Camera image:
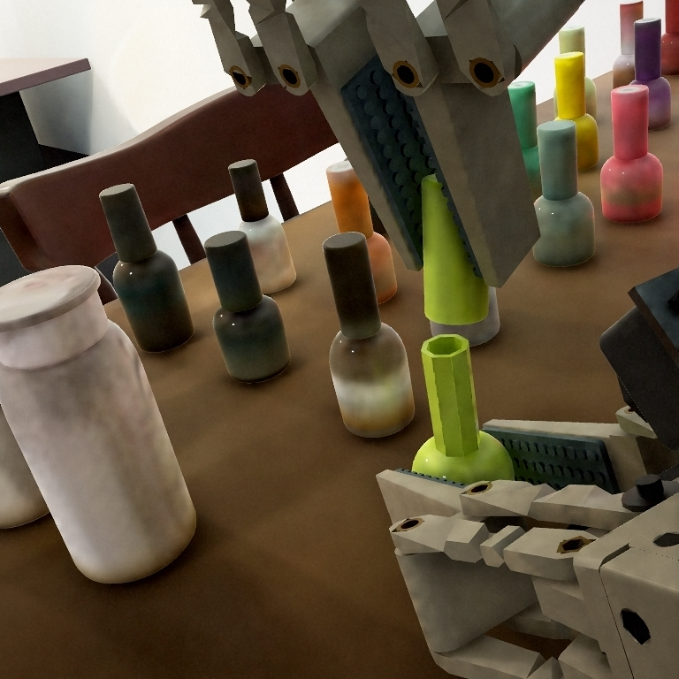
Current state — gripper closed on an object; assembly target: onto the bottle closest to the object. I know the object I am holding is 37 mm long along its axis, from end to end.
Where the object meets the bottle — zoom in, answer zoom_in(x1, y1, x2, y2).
zoom_in(340, 180, 560, 400)
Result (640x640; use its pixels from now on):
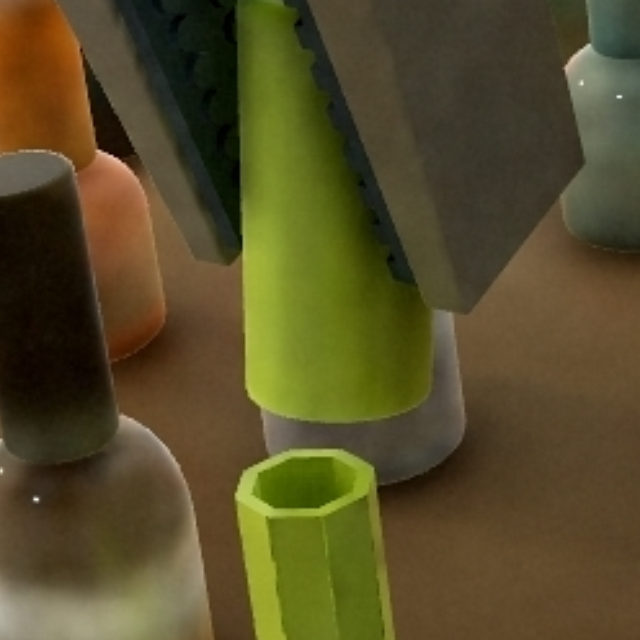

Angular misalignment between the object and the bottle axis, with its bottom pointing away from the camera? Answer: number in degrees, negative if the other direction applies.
-8

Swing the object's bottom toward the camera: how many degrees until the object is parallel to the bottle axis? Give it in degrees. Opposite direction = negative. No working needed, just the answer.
-8

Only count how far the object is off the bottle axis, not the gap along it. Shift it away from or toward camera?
Toward

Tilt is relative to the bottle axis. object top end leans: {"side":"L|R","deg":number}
{"side":"R","deg":7}

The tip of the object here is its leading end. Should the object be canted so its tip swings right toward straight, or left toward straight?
Right

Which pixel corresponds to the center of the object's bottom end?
[338, 393]

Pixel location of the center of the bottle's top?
[304, 482]

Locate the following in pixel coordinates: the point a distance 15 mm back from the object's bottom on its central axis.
[338, 234]

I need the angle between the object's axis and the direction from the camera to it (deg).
71

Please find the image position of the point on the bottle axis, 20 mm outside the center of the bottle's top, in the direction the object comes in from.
[274, 284]

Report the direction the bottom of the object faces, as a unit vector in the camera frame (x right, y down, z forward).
[0.06, 0.93, 0.36]

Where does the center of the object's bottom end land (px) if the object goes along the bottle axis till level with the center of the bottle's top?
[346, 454]
